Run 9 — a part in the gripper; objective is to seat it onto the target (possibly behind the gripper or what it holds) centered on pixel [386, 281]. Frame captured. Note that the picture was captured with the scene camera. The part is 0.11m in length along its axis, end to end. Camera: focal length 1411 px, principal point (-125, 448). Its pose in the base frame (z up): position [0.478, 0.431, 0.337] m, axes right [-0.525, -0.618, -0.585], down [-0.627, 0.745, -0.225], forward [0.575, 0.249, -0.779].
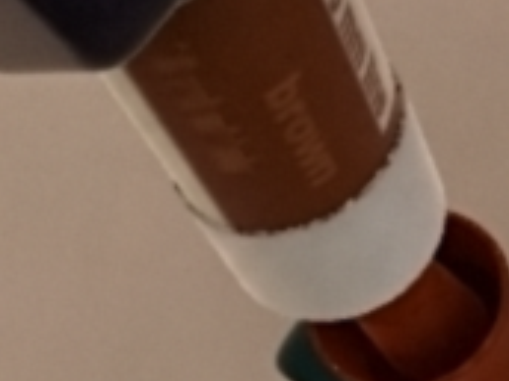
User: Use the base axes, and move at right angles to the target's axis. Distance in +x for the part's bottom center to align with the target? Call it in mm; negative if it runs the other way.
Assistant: -0.2

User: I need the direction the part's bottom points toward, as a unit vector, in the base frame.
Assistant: [-0.01, 0.13, -0.99]

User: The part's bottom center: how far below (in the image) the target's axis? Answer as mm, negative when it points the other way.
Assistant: -0.1

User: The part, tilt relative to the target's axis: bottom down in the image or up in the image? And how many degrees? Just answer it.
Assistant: down, 5.6°

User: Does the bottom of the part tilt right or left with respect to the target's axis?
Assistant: left
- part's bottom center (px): (336, 230)
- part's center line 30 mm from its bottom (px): (228, 28)
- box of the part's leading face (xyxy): [233, 137, 448, 326]
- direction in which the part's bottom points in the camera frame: [0.50, 0.33, 0.80]
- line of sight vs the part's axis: 31.1°
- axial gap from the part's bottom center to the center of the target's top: 13.4 mm
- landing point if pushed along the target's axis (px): (384, 280)
